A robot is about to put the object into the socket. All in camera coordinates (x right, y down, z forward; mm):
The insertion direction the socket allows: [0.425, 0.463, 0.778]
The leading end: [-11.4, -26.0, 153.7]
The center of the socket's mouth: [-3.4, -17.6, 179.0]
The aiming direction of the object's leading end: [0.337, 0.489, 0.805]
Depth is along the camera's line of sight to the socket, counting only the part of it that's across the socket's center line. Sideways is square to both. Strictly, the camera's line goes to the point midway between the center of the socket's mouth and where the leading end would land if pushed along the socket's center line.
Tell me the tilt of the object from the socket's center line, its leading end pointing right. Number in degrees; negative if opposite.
-5
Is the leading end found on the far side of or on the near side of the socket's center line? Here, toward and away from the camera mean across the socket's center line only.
near side
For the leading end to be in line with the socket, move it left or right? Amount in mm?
left, 0.3 mm
